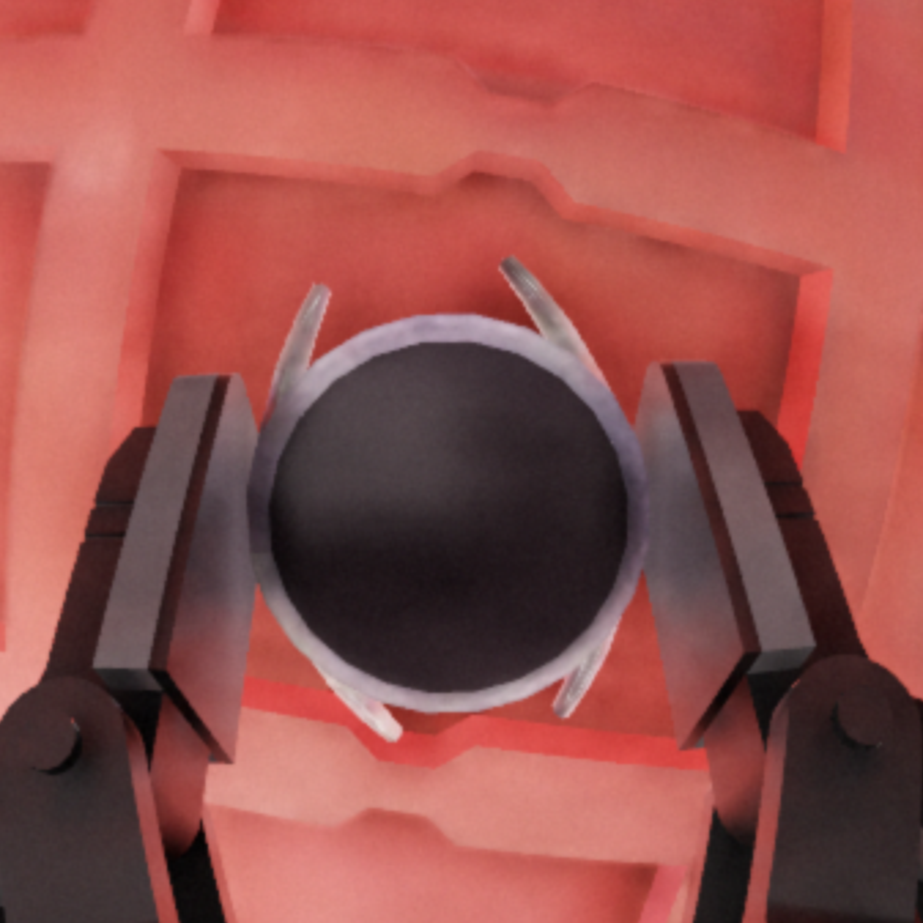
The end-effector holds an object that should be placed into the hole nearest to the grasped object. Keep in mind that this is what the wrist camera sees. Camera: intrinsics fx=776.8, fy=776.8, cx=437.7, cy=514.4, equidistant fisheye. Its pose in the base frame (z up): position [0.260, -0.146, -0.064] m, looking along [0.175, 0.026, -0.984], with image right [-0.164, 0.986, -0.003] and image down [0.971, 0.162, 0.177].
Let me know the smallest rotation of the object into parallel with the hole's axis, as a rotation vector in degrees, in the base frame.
[1, -1, 0]
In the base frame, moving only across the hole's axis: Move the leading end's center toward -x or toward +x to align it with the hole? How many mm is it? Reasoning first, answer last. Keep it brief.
Move to the right ≈ 1.1 mm, along [-0.16, 0.99, 0.00]
Move toward the bottom of the picture ≈ -4.1 mm, along [0.99, 0.16, 0.00]
x: 1.1 × -0.16 + -4.1 × 0.99 = -4.2 mm
=> -x, 4.2 mm
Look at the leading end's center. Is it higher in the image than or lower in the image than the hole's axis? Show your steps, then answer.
Leading end at [447, 507], hole at [456, 473]
Gap along the axis ≈ 1.8 mm
Pushed straight in, it lands at [447, 505]
Its miss has a component of 32.3 px toward the bottom of the picture
Scale that way ≈ 7.94 px/mm
Offset = 32.3 / 7.94 = 4.1 mm
=> Lower
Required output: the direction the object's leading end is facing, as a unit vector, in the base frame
[-0.01, -0.02, -1.00]
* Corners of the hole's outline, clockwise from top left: [161, 116], [839, 237], [713, 797], [93, 701]
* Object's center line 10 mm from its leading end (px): [449, 524]
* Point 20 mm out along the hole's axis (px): [459, 498]
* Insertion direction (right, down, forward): [0.00, -0.18, 0.98]
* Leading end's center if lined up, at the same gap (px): [456, 474]
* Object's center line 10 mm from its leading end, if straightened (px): [448, 523]
